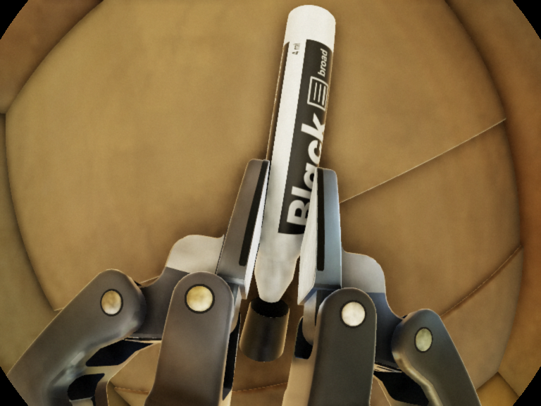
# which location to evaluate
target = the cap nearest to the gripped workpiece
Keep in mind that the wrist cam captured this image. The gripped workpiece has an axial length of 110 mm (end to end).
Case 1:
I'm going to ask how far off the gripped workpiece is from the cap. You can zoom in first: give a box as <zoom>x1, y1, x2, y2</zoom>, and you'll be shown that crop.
<zoom>180, 190, 360, 370</zoom>
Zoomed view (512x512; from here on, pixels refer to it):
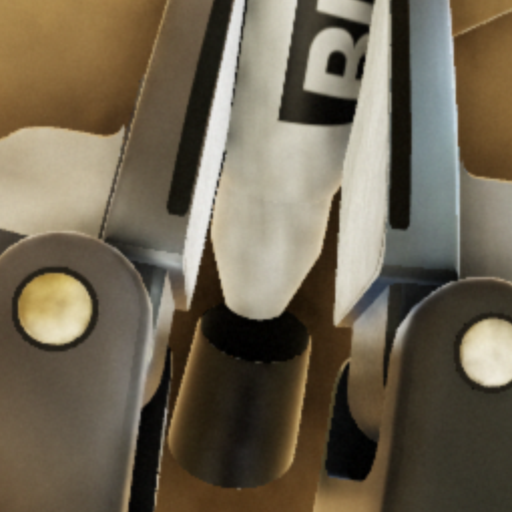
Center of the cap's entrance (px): (254, 331)
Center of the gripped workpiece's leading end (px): (254, 302)
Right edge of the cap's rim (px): (309, 340)
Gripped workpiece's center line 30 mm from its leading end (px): (291, 91)
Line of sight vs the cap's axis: 55.9°
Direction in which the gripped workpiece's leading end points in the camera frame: [-0.15, 0.98, 0.15]
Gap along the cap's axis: 3 mm
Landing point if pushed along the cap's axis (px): (251, 320)
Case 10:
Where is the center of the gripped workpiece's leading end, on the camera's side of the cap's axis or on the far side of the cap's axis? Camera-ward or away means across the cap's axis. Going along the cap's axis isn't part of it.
Far side
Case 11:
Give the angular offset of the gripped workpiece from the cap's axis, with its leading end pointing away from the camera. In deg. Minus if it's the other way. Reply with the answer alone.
1.2
